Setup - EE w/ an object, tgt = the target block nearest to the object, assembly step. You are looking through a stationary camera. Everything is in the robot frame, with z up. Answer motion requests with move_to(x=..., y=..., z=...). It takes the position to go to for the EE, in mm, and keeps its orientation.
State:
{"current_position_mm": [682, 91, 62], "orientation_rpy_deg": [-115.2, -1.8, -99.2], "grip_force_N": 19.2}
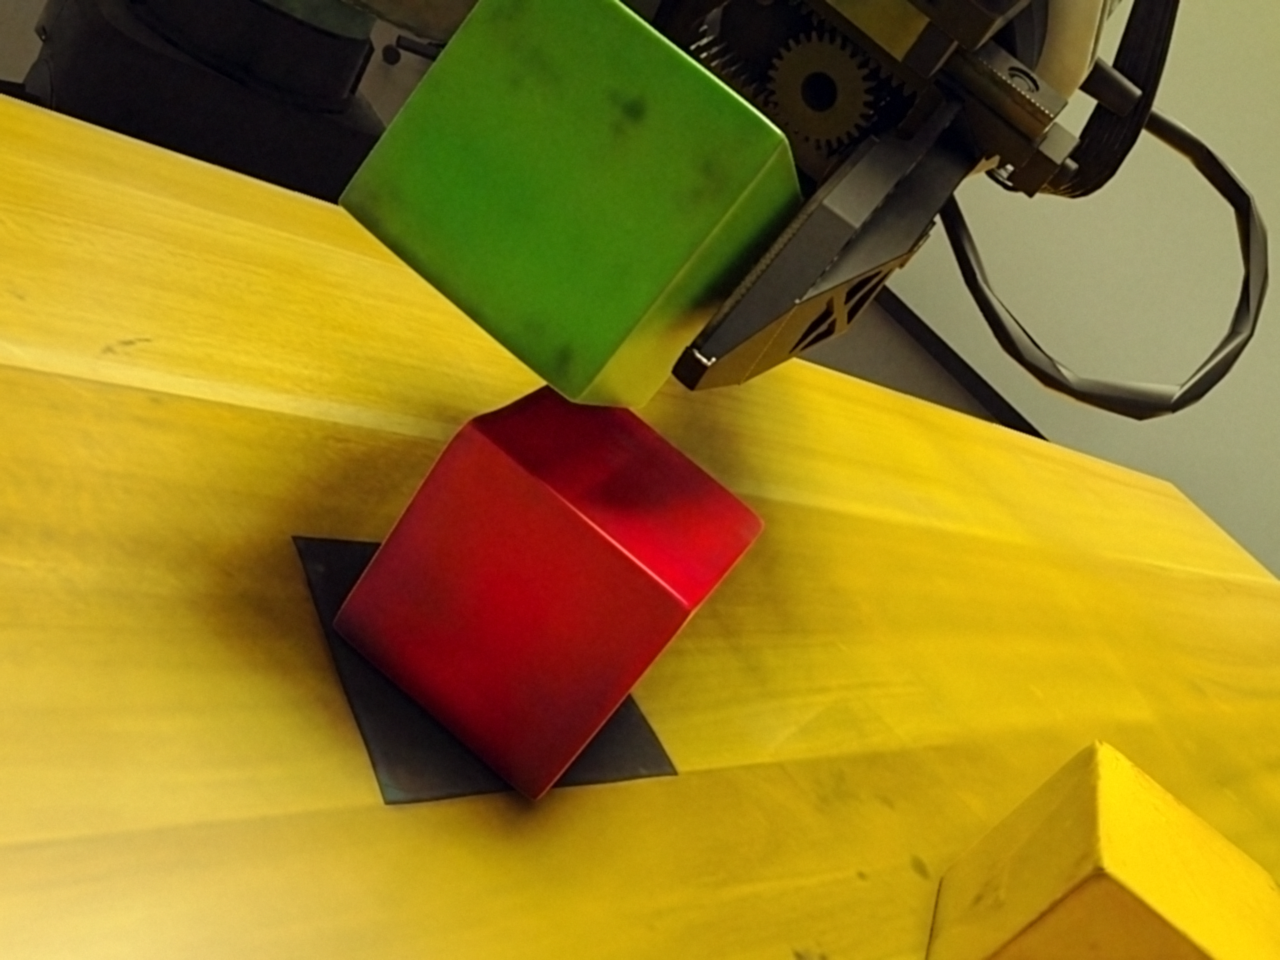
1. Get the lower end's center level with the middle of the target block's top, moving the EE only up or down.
move_to(x=682, y=91, z=54)

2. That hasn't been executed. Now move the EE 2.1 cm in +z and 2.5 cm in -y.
move_to(x=682, y=66, z=83)
